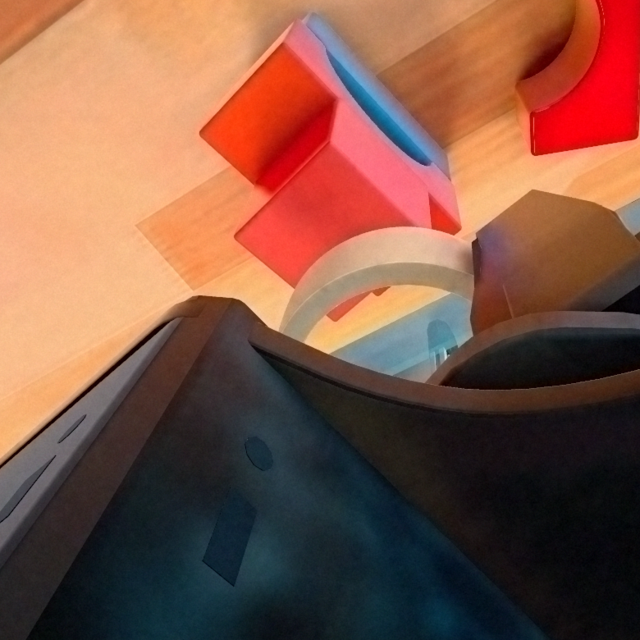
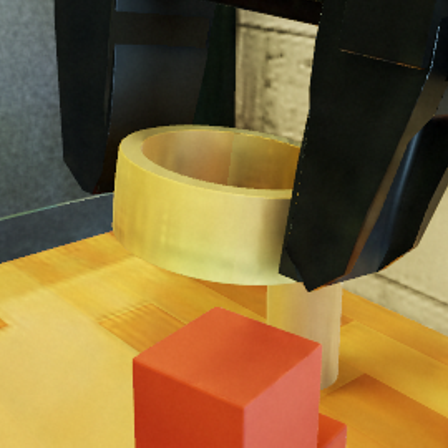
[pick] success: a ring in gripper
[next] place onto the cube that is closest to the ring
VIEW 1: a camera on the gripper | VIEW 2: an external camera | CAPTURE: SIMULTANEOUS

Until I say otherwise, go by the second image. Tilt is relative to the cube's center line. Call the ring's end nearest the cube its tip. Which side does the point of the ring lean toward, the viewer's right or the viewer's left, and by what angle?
The viewer's left, 8°
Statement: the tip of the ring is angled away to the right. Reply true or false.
false
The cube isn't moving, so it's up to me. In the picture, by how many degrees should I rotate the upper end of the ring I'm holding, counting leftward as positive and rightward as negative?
8°
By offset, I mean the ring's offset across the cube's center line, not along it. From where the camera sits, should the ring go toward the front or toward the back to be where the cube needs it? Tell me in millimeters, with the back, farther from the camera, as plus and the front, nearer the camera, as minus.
+14.4 mm
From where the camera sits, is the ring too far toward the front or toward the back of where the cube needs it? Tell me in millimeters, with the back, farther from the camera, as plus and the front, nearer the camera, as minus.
-14.4 mm
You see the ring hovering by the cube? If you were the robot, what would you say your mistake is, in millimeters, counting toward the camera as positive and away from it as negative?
+14.4 mm
